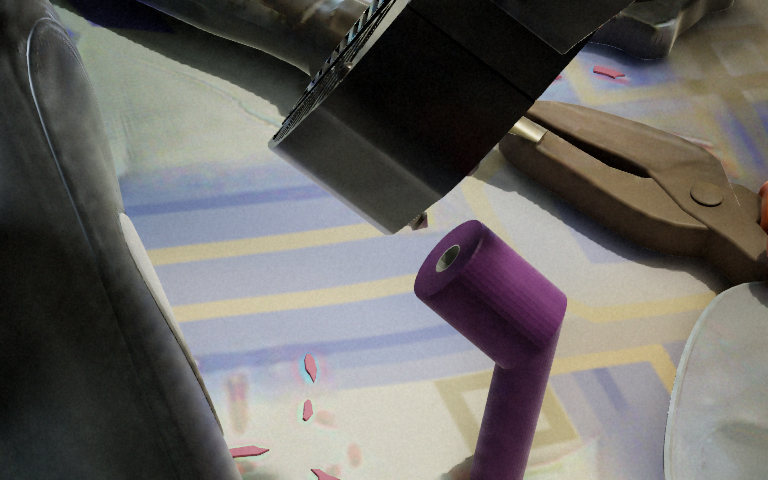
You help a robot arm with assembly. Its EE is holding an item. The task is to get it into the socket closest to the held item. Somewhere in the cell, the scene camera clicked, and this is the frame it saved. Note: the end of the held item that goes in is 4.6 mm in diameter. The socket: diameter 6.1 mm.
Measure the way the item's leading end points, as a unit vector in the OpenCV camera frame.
[0.78, 0.59, 0.22]
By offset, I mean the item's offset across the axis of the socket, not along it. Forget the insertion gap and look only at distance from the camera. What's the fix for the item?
Move it away from the camera.
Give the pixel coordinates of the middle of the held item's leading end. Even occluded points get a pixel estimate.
(427,227)
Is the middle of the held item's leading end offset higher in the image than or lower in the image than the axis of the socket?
higher
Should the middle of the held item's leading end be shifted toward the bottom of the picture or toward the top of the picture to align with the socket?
down
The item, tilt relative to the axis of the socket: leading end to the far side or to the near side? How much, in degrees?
near side, 7°
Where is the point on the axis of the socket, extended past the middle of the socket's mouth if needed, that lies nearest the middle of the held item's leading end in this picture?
(417,233)
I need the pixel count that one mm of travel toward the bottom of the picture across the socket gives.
5.2
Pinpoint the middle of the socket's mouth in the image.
(447,258)
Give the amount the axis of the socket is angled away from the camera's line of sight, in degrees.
69°
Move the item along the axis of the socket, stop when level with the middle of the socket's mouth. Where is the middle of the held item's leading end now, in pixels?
(457,252)
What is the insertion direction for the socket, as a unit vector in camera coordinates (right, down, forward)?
[0.72, 0.60, 0.34]
